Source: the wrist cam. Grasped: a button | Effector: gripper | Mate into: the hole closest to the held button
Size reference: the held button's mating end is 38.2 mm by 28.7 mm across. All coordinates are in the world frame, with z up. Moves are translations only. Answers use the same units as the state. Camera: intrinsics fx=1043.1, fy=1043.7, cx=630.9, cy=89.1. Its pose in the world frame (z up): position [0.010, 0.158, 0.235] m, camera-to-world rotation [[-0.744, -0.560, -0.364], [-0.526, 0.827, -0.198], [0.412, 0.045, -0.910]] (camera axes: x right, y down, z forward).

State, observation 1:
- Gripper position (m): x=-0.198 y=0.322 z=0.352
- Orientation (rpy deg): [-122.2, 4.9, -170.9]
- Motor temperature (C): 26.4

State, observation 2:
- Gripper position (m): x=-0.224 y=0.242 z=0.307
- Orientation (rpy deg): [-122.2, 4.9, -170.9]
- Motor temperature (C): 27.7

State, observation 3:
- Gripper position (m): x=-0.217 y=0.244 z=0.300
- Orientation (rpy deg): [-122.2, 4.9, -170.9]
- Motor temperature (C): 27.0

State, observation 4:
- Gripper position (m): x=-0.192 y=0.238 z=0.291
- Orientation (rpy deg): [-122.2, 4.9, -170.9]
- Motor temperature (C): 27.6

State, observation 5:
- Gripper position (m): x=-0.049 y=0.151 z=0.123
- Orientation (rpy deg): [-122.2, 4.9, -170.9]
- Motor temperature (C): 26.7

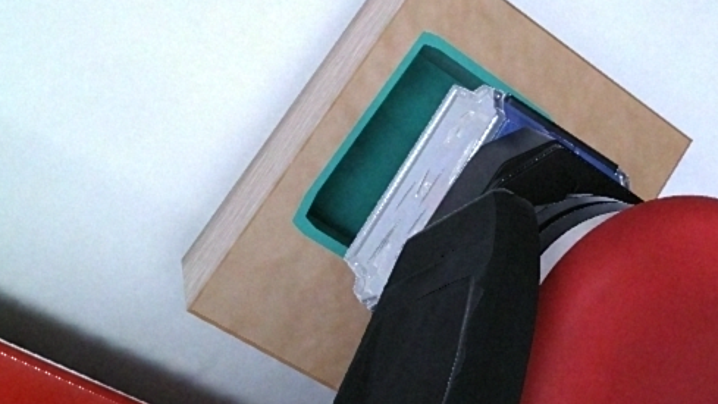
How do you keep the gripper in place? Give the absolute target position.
x=-0.049 y=0.151 z=0.123

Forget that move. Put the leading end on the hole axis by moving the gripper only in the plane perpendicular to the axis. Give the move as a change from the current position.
x=0.000 y=-0.003 z=0.000
